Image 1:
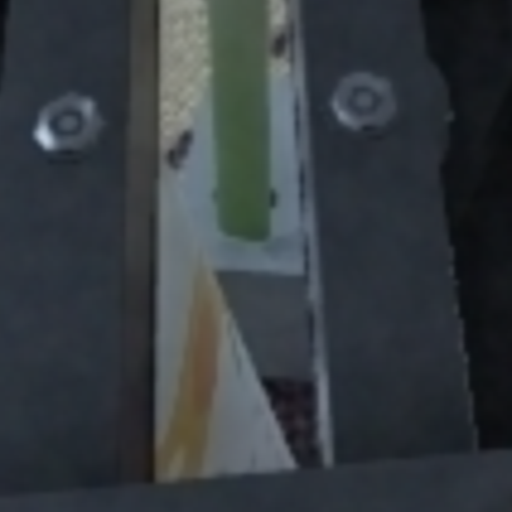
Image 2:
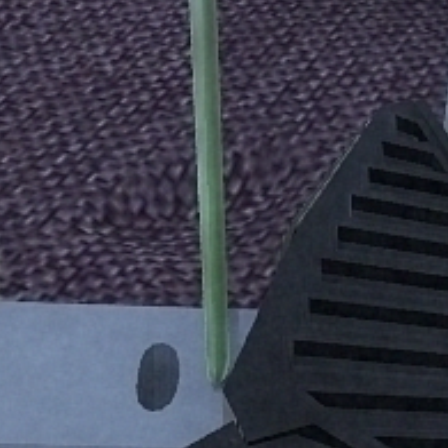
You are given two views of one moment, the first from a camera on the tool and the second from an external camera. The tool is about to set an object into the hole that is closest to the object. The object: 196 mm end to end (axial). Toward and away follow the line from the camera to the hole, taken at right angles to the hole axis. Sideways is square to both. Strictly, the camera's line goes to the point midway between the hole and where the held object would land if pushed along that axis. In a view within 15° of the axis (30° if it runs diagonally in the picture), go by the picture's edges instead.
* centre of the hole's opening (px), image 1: (244, 198)
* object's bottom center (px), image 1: (243, 236)
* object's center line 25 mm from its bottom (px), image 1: (239, 148)
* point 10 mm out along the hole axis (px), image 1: (230, 166)
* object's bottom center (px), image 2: (218, 363)
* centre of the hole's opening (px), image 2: (158, 376)
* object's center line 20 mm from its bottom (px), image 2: (211, 198)
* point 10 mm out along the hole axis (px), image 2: (157, 307)
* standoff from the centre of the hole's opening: 0.9 mm
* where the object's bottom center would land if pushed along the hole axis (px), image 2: (218, 368)
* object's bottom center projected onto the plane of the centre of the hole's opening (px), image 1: (245, 238)
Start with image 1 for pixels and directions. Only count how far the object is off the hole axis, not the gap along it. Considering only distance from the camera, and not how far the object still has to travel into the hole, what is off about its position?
It is too close to the camera
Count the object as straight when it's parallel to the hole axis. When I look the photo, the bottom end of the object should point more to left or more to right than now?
right
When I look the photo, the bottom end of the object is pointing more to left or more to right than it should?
left
